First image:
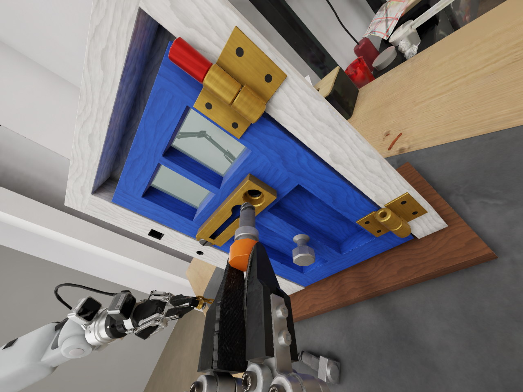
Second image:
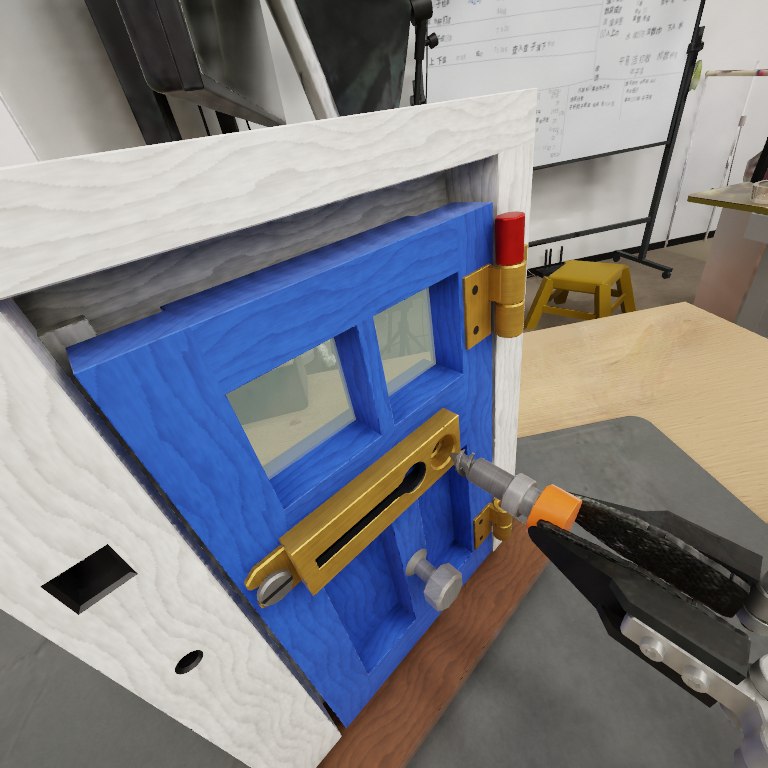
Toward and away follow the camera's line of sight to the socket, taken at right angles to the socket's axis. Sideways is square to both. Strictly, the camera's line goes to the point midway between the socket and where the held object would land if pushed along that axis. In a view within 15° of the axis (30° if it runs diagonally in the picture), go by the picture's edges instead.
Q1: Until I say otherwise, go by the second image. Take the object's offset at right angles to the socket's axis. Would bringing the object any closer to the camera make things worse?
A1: Yes
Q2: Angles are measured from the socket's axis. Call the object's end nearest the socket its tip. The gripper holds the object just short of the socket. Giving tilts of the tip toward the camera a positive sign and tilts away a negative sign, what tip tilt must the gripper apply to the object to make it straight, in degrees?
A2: -4°
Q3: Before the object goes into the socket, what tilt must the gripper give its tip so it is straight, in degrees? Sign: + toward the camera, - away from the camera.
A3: -4°
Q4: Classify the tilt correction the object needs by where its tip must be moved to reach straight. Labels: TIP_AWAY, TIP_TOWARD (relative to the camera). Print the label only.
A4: TIP_AWAY
